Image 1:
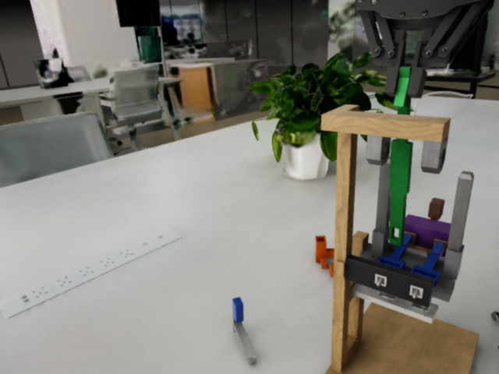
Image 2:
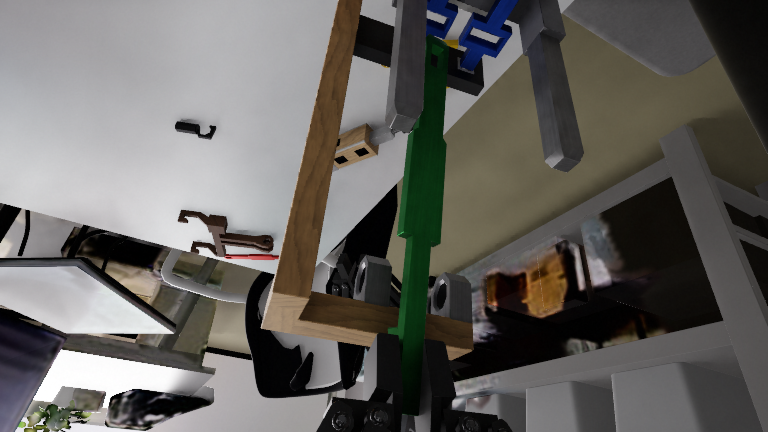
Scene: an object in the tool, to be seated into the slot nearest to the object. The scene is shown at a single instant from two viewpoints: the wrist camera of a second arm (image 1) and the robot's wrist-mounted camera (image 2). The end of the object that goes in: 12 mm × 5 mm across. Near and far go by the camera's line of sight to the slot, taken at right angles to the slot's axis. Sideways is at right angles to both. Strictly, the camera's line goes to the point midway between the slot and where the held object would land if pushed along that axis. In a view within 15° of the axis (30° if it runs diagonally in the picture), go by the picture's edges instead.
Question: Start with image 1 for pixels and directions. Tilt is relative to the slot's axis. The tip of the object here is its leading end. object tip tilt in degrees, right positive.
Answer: 1.8
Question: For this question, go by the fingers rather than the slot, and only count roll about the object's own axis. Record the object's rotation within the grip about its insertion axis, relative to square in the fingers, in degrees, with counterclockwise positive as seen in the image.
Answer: -9.1°
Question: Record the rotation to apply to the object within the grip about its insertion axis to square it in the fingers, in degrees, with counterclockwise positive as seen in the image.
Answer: +9.1°
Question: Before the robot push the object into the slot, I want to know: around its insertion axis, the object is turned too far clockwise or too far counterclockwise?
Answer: Too far clockwise
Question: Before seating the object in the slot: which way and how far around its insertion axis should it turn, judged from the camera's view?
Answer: counterclockwise 9.9°
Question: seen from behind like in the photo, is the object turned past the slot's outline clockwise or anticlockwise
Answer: clockwise
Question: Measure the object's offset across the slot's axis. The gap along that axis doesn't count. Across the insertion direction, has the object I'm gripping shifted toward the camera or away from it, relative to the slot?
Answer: It has shifted away from the camera.
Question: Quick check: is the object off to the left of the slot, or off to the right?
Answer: It's off to the right.
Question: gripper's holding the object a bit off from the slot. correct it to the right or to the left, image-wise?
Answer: to the left
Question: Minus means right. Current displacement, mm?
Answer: -2 mm
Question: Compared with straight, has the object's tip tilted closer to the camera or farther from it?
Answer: Farther from the camera.
